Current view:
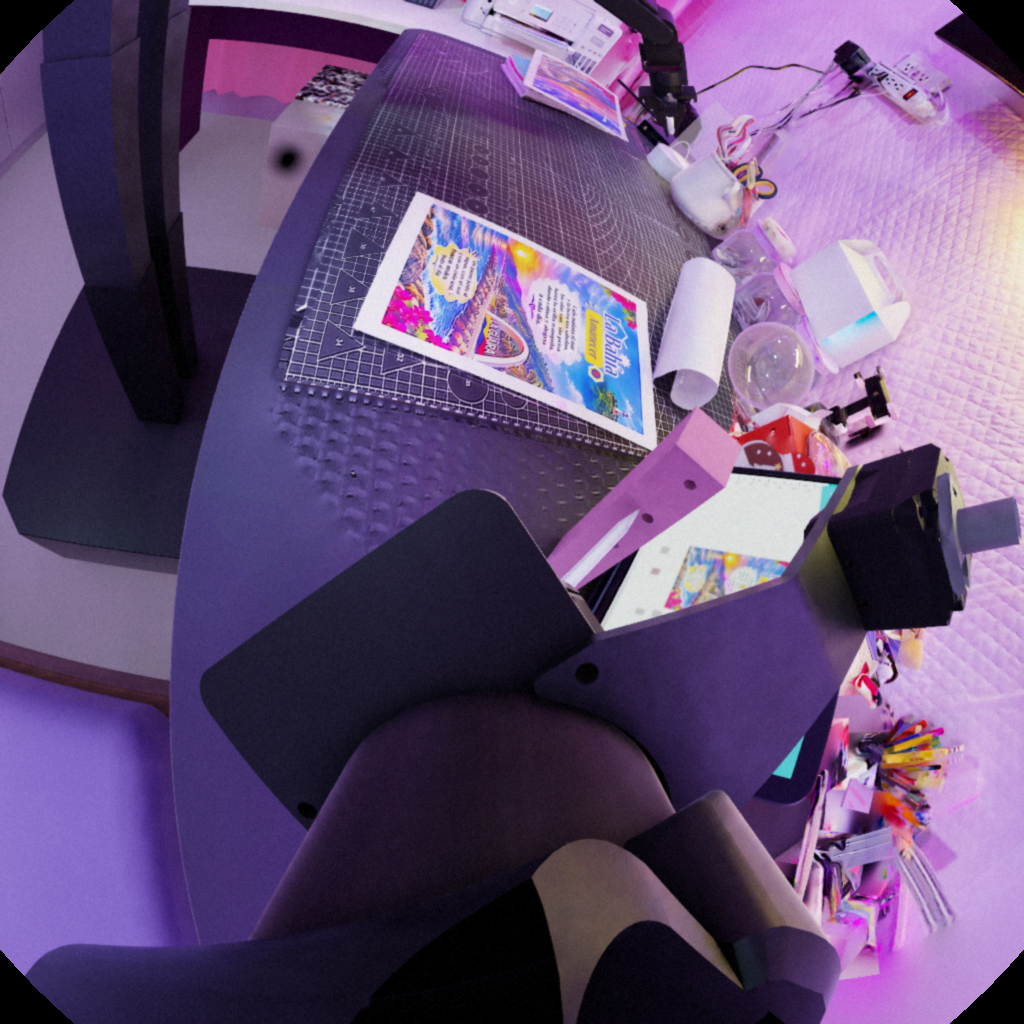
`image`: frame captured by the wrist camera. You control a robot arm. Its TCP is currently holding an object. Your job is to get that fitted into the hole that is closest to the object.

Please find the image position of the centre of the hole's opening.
[647, 518]
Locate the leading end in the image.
[638, 509]
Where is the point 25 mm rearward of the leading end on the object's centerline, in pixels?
[616, 533]
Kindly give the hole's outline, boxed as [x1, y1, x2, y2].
[641, 513, 653, 523]
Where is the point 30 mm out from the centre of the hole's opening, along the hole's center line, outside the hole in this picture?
[624, 558]
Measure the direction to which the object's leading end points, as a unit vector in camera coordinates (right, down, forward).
[0.63, -0.46, 0.63]
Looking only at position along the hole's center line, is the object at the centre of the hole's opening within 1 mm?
Yes
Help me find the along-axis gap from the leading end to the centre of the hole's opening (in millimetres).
0.6
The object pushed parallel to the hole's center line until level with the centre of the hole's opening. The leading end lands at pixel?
[639, 509]
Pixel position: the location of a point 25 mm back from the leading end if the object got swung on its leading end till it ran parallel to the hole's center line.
[619, 542]
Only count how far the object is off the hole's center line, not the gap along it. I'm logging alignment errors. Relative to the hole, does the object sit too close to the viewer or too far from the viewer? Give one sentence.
It sits too close to the viewer.
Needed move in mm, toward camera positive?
-2.9 mm
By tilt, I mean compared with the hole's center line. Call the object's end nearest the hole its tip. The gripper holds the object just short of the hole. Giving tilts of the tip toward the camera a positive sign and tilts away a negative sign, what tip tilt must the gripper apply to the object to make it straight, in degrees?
+11°
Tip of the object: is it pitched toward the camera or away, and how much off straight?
Away, 11°
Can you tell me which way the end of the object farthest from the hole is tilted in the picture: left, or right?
Left
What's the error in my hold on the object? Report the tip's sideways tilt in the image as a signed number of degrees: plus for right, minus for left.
8°
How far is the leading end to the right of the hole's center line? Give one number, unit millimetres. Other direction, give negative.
-6.2
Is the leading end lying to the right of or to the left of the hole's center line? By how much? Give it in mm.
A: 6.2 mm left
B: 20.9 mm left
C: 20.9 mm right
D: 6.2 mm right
A
